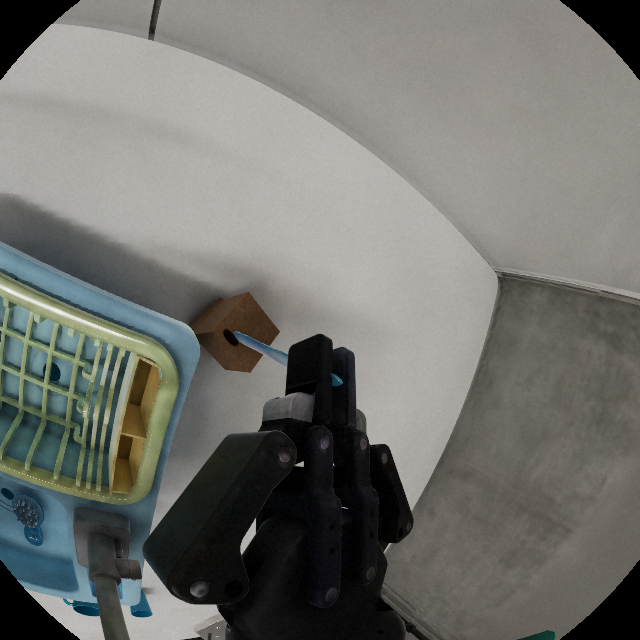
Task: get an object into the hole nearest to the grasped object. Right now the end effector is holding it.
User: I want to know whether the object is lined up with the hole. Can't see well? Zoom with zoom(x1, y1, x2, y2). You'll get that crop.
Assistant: zoom(170, 290, 280, 400)
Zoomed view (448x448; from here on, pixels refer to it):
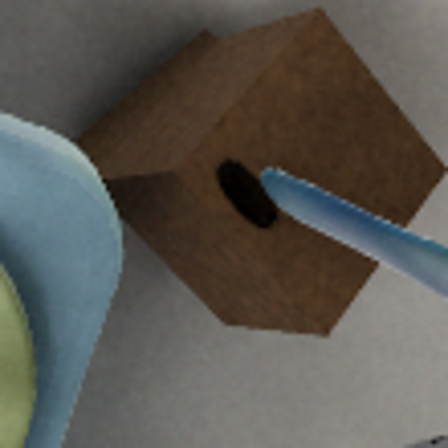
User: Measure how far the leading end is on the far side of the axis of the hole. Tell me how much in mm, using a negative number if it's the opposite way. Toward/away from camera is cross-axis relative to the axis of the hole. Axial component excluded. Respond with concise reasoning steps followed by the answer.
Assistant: Leading end at (269,186), hole at (247,194)
Gap along the axis ≈ 20.6 mm
Pushed straight in, it lands at (214,190)
Its miss has a component of 32.2 px towards the camera
Scale that way ≈ 4.57 px/mm
Offset = 32.2 / 4.57 = 7.0 mm
So: -7.0
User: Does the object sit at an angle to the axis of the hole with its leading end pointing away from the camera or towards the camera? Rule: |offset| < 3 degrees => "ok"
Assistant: away
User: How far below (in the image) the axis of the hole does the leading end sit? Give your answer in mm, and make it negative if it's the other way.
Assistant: -1.2
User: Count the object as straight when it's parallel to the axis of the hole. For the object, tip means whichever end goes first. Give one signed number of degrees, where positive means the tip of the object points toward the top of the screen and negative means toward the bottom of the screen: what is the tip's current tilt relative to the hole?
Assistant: 14
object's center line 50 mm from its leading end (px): (420,260)
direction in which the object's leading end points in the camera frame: [-0.66, -0.15, 0.74]
